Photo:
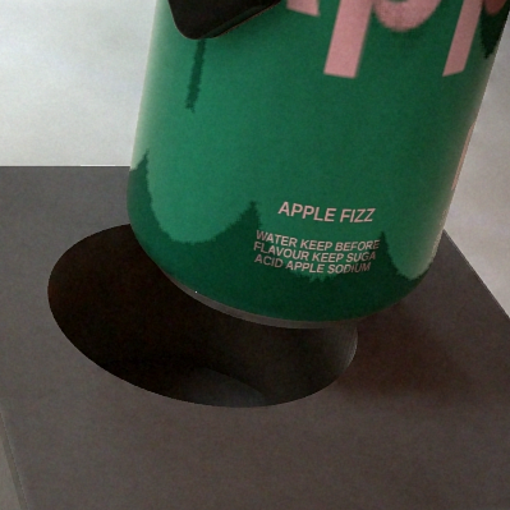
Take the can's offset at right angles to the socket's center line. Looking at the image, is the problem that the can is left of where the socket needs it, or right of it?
It's right of it.

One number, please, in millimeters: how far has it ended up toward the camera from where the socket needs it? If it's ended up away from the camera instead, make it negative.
-9.0 mm

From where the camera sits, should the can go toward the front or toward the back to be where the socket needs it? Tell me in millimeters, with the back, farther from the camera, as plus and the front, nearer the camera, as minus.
-9.0 mm

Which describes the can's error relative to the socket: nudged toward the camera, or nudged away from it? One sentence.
It's nudged away from the camera.

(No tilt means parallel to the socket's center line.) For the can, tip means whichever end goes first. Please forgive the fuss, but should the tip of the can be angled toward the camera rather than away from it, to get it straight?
Yes
